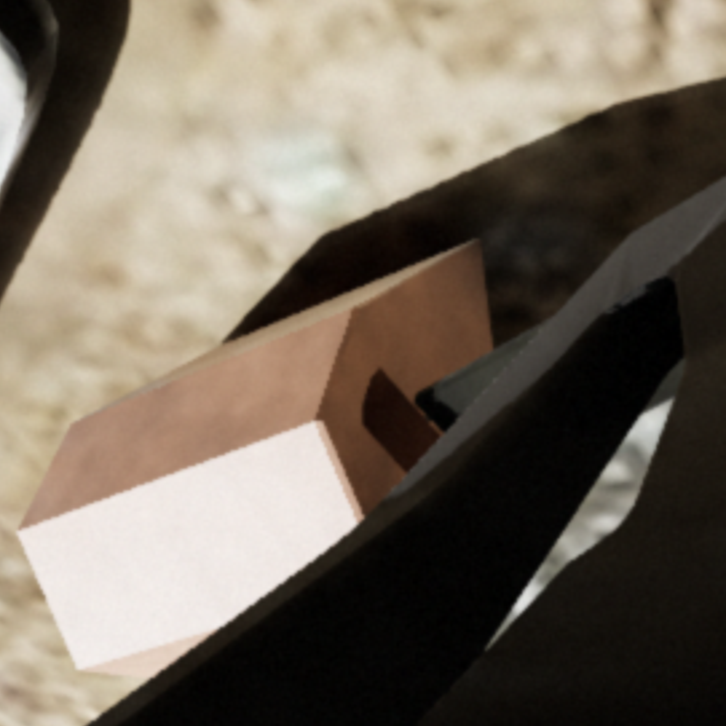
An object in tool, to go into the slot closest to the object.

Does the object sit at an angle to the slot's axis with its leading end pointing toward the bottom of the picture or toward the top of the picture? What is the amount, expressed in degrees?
down, 6.9°
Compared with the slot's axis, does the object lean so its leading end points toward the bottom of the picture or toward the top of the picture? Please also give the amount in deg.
down, 6.9°
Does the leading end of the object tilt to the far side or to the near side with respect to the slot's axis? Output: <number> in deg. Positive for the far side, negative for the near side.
6.8
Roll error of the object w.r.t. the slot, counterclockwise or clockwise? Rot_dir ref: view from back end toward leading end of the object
clockwise
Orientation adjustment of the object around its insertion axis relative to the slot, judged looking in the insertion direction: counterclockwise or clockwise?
counterclockwise
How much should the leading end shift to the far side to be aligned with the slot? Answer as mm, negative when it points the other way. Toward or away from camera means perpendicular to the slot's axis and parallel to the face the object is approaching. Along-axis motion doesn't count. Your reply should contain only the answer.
2.1
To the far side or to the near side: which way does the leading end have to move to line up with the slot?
far side
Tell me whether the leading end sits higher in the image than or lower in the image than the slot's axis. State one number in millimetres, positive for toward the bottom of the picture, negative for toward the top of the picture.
0.0
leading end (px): (455, 440)
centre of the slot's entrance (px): (421, 452)
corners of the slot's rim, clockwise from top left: (375, 362), (480, 482), (467, 540), (357, 419)
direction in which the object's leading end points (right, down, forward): [-0.70, 0.42, 0.58]
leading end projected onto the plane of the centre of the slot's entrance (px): (409, 456)
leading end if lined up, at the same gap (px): (467, 436)
